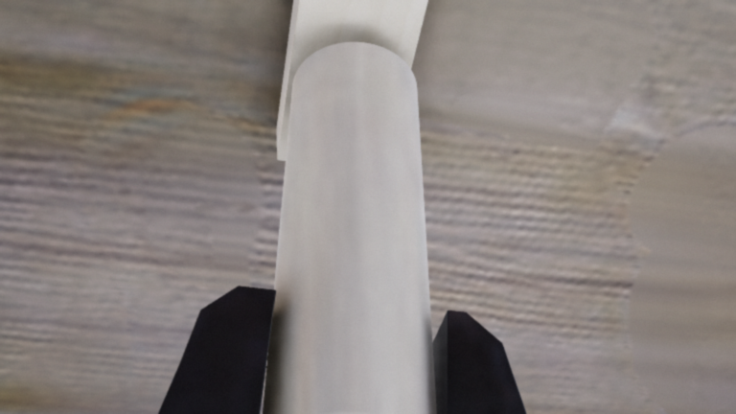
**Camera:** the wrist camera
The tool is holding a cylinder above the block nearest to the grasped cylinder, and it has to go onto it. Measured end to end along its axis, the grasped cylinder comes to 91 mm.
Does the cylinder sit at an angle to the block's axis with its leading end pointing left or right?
right
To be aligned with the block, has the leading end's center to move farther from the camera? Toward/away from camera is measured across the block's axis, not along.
no
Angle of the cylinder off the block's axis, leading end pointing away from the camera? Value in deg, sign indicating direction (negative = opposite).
-7.6
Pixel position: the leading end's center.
x=354, y=91
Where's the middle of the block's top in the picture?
x=351, y=68
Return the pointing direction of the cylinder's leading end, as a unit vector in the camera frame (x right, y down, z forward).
[0.00, -0.76, 0.65]
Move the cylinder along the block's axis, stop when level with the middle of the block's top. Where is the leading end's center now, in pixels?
x=352, y=77
